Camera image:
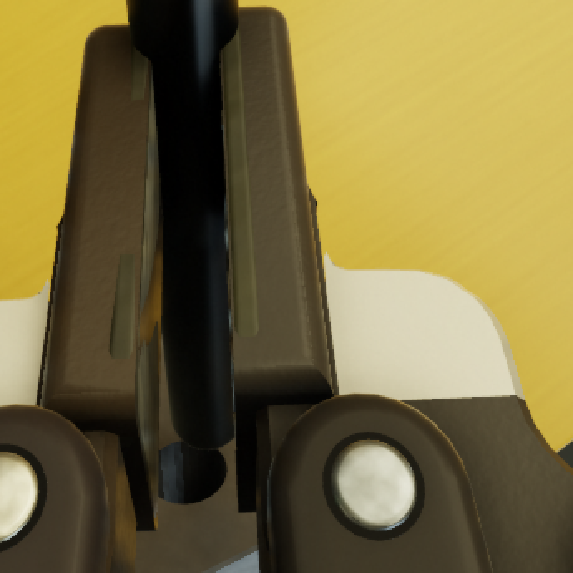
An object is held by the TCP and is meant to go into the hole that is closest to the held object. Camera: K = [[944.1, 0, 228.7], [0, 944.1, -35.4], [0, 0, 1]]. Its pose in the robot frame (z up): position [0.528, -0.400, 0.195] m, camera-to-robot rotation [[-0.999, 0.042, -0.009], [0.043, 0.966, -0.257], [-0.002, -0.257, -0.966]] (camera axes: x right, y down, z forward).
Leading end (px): [208, 421]
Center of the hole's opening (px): [186, 470]
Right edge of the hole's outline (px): [226, 467]
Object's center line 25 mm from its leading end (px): [201, 316]
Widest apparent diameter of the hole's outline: 80 px
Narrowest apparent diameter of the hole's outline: 63 px
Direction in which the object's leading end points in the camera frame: [0.02, 0.80, 0.60]
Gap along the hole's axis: 6.3 mm
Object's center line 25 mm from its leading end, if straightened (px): [199, 262]
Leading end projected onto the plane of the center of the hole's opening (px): [210, 459]
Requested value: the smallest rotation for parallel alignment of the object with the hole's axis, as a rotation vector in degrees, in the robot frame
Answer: [20, 0, 1]
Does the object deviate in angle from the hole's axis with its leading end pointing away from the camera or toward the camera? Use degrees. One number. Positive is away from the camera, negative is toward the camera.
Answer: 20
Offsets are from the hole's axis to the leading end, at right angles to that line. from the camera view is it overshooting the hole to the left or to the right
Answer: to the right
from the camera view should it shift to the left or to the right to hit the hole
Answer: to the left
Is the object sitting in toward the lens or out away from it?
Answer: out
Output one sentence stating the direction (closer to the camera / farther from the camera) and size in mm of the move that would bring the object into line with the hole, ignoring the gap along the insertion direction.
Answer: Move it 1.6 mm closer to the camera.
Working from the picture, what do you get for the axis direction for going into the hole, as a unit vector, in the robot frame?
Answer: [0.00, 0.85, -0.52]
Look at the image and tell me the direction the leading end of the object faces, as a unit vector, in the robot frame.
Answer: [0.01, 0.62, -0.79]
